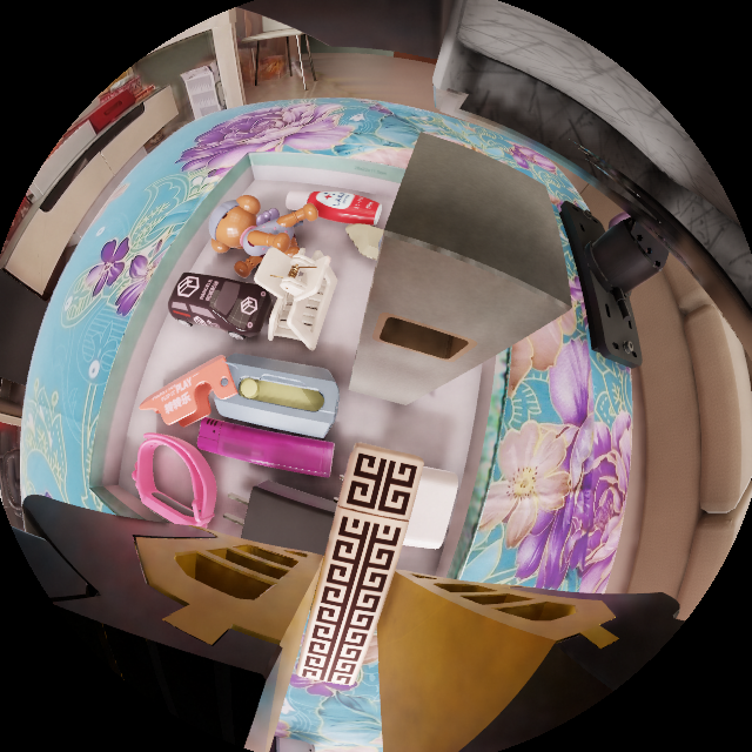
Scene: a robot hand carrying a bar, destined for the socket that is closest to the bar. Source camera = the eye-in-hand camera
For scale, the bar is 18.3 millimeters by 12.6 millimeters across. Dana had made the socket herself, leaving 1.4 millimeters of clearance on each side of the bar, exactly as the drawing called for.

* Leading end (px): (388, 449)
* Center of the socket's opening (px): (421, 340)
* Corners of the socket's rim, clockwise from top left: (388, 315), (471, 342), (447, 360), (378, 339)
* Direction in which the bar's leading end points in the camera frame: [0.24, -0.94, 0.25]
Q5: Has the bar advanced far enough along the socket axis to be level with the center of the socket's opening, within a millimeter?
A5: No
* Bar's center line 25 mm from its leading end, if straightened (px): (365, 537)
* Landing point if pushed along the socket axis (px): (411, 349)
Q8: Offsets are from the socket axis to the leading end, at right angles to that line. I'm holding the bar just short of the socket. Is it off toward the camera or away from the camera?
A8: It's off away from the camera.
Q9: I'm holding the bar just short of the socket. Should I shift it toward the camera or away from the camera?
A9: I should shift it toward the camera.
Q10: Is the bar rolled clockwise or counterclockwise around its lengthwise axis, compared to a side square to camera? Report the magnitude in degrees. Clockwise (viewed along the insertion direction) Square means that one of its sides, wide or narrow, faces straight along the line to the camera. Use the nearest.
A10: 8° clockwise
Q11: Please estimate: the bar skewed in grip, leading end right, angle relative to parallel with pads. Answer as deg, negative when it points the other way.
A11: 0
